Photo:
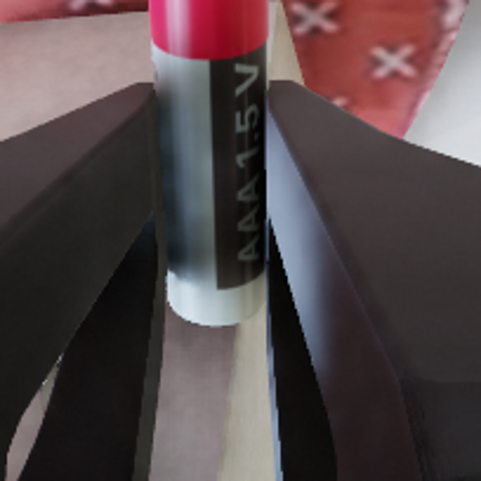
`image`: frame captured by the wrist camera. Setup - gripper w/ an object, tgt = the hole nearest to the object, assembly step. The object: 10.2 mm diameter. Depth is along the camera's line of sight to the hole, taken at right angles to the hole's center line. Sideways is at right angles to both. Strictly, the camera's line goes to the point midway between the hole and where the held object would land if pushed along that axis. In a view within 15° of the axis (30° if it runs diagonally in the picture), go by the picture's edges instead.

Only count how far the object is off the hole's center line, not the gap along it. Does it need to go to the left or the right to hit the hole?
left
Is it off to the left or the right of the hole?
right
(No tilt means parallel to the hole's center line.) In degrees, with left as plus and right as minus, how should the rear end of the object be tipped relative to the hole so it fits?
+21.2°
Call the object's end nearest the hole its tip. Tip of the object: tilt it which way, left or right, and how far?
21.2° to the right
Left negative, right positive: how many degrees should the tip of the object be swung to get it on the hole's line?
21.2°
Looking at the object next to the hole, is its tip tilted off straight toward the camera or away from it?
Its tip is tilted off toward the camera.
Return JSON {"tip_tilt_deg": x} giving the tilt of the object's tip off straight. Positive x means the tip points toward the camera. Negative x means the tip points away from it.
{"tip_tilt_deg": 13.0}
